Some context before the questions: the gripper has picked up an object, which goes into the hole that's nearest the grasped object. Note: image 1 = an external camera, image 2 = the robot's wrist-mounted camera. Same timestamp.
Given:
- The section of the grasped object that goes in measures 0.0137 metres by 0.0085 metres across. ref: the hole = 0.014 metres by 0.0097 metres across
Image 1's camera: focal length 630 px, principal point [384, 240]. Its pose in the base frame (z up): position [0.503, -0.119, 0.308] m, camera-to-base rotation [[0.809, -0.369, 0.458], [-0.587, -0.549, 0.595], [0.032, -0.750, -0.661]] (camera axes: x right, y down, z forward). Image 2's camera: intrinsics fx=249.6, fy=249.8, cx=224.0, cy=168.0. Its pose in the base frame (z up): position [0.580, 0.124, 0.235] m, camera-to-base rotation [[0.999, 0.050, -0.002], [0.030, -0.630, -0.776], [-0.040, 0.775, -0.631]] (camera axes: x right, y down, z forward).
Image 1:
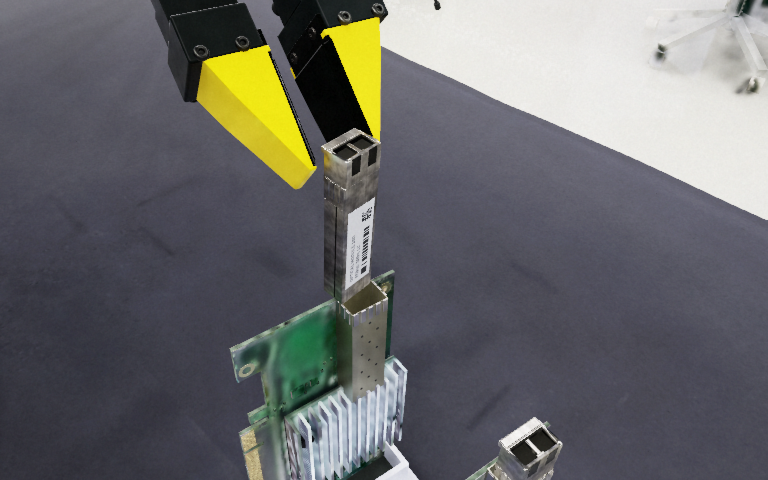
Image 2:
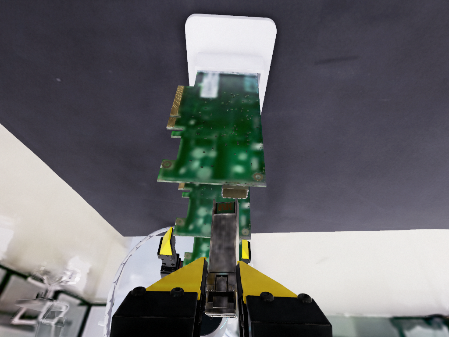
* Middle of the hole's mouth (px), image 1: [361, 297]
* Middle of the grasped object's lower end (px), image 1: [347, 287]
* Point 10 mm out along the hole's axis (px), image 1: [362, 276]
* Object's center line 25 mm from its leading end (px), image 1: [349, 232]
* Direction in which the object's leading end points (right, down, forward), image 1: [-0.07, 0.72, 0.69]
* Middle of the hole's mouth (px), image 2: [234, 193]
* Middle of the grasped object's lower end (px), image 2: [226, 200]
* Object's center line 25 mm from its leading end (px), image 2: [224, 244]
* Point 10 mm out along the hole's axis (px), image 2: [234, 208]
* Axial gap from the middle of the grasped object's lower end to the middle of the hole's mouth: 6.3 mm
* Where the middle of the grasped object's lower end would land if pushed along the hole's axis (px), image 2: [226, 191]
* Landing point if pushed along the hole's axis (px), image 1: [347, 300]
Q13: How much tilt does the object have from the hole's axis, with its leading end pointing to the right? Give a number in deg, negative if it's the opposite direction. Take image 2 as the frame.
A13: 0
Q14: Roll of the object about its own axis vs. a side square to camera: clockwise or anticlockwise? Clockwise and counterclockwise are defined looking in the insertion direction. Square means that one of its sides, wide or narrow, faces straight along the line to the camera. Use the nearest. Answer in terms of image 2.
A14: Anticlockwise
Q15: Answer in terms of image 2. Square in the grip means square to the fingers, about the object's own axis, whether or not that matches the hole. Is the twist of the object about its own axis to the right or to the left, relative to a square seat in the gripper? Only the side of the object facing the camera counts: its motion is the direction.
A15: Left
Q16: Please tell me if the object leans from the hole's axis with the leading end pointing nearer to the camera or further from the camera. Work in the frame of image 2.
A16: Nearer
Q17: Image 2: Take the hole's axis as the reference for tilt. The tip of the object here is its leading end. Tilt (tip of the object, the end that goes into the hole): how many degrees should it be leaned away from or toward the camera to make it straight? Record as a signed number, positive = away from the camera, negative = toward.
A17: 3°
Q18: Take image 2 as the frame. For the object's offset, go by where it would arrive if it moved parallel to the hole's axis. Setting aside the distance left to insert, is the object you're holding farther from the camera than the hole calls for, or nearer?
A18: Nearer
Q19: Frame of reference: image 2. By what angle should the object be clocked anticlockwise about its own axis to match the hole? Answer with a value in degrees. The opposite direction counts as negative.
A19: -12
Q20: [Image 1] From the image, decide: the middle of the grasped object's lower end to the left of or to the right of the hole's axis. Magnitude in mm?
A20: 4.9 mm left
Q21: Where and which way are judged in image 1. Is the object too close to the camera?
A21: Yes.
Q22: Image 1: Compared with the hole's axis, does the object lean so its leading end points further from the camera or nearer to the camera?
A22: Further
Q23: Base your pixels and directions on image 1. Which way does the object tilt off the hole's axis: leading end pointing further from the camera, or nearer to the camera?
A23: Further
